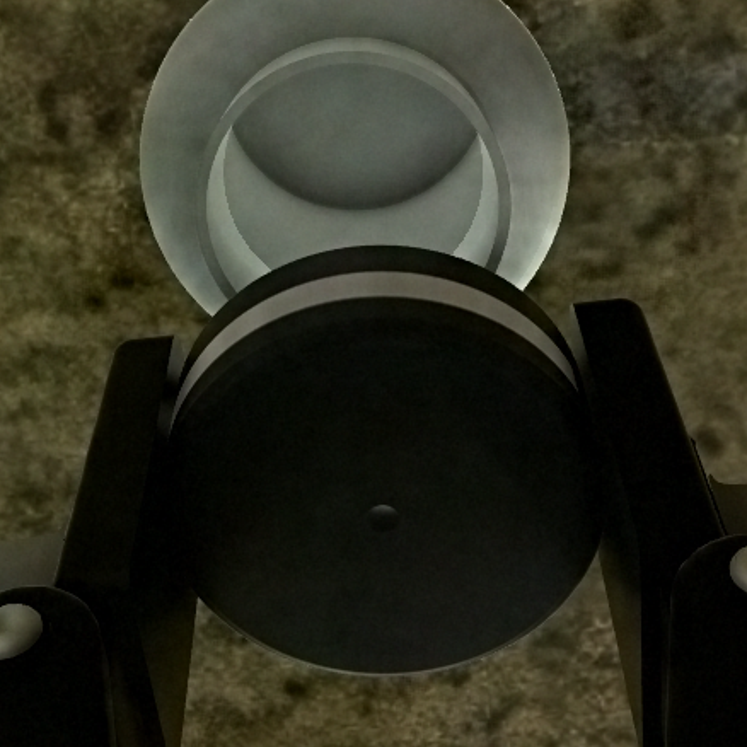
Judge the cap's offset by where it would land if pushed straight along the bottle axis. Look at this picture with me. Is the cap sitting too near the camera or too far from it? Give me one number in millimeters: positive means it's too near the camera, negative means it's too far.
-19.6 mm
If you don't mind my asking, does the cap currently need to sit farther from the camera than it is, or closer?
closer
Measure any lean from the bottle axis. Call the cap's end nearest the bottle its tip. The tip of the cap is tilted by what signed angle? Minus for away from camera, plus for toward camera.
+14°
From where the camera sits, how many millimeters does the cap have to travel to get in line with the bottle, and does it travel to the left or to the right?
2.4 mm, to the left
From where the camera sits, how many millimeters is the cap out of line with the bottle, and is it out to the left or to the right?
2.4 mm, to the right
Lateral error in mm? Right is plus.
2.4 mm
